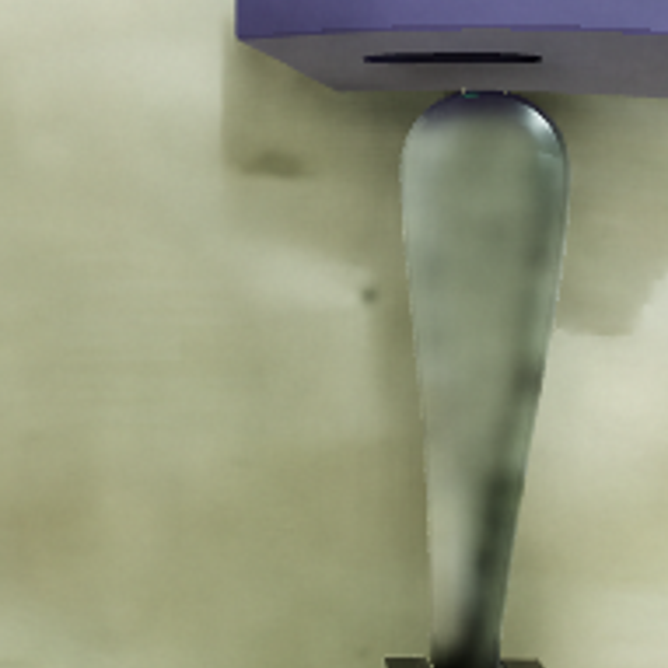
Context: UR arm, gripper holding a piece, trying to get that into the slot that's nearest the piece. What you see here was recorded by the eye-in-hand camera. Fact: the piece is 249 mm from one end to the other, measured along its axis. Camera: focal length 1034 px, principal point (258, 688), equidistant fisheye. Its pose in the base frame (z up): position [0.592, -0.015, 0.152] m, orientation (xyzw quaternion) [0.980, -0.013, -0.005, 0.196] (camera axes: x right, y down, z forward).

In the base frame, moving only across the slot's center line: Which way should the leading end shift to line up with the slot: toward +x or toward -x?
-x
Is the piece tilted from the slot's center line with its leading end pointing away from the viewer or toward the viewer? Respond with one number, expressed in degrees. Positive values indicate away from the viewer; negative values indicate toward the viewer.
-2
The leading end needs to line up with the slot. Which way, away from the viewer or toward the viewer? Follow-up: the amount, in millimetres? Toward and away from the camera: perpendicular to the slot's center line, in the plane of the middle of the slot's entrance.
Can't tell exactly from this view: somewhere between 9.0 mm toward and 1.0 mm away. A closer look or another angle would help.
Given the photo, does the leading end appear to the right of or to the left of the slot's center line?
right
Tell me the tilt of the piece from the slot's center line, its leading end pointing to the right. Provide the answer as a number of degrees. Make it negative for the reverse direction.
0
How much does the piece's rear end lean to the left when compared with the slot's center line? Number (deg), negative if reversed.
0
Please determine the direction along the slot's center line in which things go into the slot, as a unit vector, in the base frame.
[0.03, 1.00, 0.00]
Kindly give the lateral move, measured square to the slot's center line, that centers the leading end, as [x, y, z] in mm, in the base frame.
[-5.6, 0.2, 3.2]
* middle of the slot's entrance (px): (451, 58)
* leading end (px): (485, 90)
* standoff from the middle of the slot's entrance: 3.9 mm
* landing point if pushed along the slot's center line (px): (485, 65)
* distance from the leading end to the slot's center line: 6.4 mm
